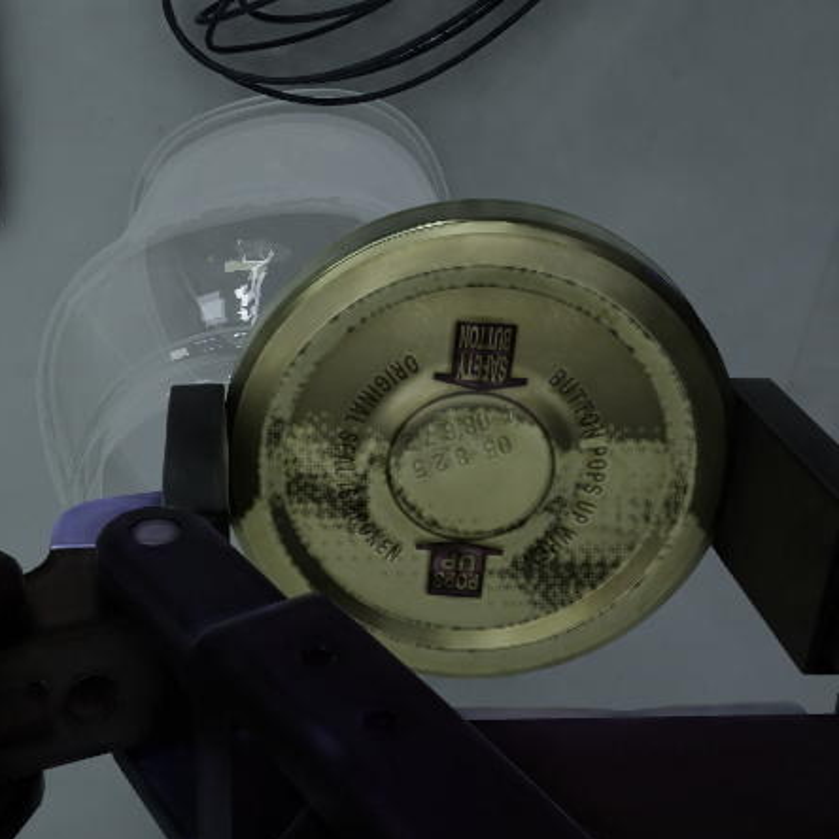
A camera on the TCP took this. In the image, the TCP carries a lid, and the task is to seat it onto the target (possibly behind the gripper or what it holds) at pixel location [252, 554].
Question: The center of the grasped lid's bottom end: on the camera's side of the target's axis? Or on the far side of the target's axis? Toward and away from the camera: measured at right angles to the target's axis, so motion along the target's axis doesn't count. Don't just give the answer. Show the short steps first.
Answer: Leading end at [467, 440], target at [252, 554]
Gap along the axis ≈ 6.4 mm
Pushed straight on, it lands at [463, 421]
Its miss has a component of 131.9 px towards the camera
Scale that way ≈ 6.08 px/mm
Offset = 131.9 / 6.08 = 21.7 mm
So: camera's side
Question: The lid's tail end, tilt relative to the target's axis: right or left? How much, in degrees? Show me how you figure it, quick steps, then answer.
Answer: Leading end at [467, 440]
10 mm back along its center line: [472, 472]
If it were straight, that would be at [474, 473]
The difference has a component of 1.5 px left
At about 7.87 px/mm, that's 1.5 / 7.87 = 0.2 mm
Its tail end leans asin(0.2 / 10) = 1° that way, so its leading end points right
So: 1° left
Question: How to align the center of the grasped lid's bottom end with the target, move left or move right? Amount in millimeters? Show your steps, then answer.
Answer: Leading end at [467, 440], target at [252, 554]
Gap along the axis ≈ 6.4 mm
Pushed straight on, it lands at [463, 421]
Its miss has a component of 211.4 px right
Scale that way ≈ 6.88 px/mm
Offset = 211.4 / 6.88 = 30.7 mm
So: 30.7 mm left
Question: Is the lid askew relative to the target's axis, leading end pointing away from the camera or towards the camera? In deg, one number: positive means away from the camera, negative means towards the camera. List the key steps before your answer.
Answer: If it were straight, the lid would be seen about 26° from end-on
It's seen about 25° from end-on
Its tail end leans 26 - 25 = 1° towards the camera, so its leading end points away from the camera
So: 1
